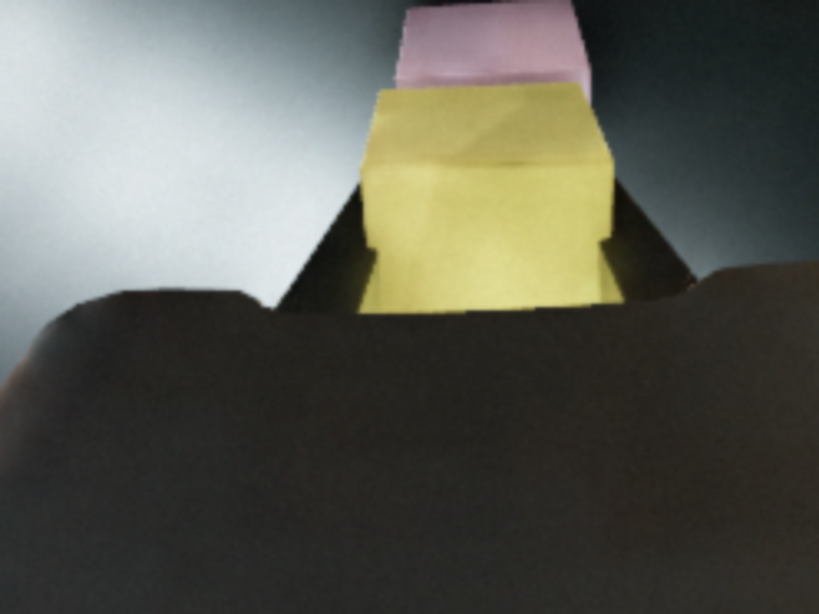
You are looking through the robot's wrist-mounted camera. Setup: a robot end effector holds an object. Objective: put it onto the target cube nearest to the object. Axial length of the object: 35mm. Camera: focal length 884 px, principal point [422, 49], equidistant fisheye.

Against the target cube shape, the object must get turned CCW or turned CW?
CCW
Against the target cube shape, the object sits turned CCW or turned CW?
CW
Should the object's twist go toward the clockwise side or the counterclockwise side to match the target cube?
counterclockwise
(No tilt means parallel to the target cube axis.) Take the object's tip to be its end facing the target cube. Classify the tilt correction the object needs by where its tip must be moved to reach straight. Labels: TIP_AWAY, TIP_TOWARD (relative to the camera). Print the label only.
TIP_TOWARD
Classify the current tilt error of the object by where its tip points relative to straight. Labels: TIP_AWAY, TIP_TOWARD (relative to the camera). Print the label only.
TIP_AWAY
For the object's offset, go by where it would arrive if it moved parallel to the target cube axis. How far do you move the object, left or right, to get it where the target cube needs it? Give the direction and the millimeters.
2.9 mm right
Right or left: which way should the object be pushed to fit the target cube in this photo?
It should be pushed to the right.
